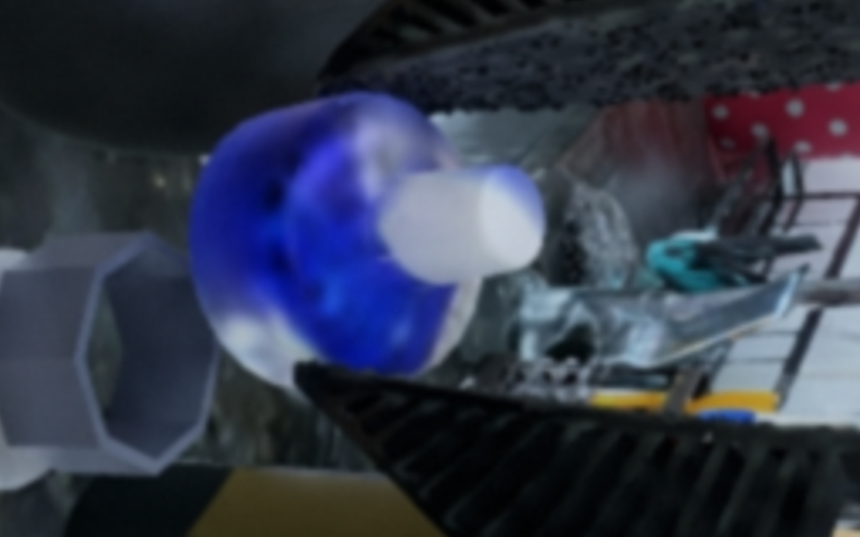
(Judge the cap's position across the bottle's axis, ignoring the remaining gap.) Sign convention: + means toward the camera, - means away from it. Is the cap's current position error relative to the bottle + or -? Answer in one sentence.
The error is -.
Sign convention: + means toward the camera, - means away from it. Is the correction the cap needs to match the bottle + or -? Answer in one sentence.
The correction is +.
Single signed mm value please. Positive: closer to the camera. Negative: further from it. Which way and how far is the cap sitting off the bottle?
-14.8
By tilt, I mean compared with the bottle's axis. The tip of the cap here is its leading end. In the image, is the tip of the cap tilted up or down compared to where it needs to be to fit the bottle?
down
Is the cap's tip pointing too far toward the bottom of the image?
Yes
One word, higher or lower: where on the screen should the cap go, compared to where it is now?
lower
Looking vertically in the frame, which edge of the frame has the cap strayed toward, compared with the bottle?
The top edge
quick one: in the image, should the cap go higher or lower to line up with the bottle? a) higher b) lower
b
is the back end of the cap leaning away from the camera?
no
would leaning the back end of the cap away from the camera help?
yes
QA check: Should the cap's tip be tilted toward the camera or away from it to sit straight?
The tip should be tilted 15.4° toward the camera.
